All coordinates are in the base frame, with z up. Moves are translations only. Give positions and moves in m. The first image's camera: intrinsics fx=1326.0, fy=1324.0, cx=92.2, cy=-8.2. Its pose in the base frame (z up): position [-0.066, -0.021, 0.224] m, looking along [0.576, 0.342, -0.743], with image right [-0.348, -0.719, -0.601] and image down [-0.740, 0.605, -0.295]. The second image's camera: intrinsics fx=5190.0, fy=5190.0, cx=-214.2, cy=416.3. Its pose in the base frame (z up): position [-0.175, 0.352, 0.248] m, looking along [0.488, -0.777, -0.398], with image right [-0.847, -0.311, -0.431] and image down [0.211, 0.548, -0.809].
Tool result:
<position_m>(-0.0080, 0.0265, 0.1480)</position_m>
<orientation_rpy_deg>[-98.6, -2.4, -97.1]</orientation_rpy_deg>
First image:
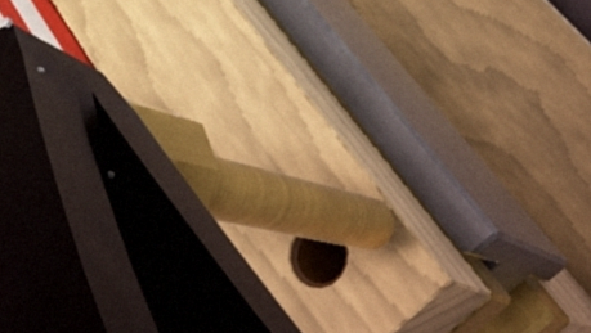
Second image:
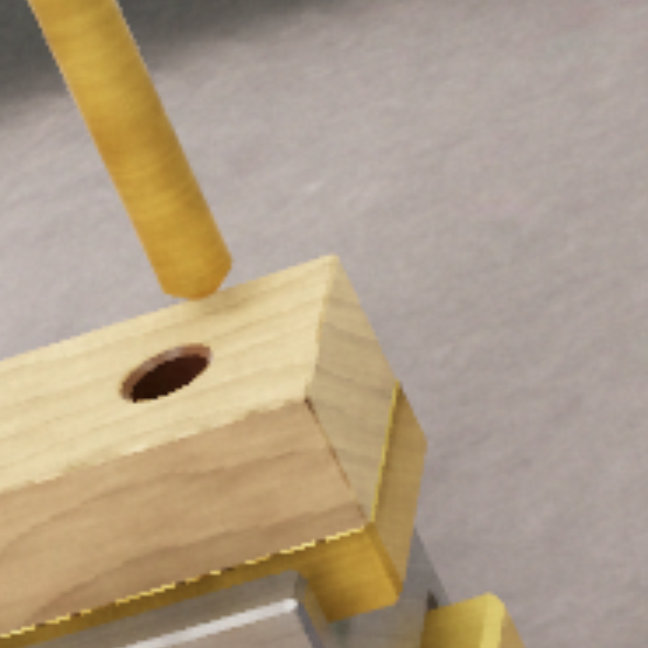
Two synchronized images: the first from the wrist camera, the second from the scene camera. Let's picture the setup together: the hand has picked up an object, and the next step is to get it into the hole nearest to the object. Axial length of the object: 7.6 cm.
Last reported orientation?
[-98.6, -2.4, -97.1]

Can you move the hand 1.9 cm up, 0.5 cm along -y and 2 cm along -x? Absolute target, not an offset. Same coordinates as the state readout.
(-0.0280, 0.0215, 0.1670)

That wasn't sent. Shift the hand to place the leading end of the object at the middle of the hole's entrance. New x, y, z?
(-0.0063, 0.0351, 0.1463)
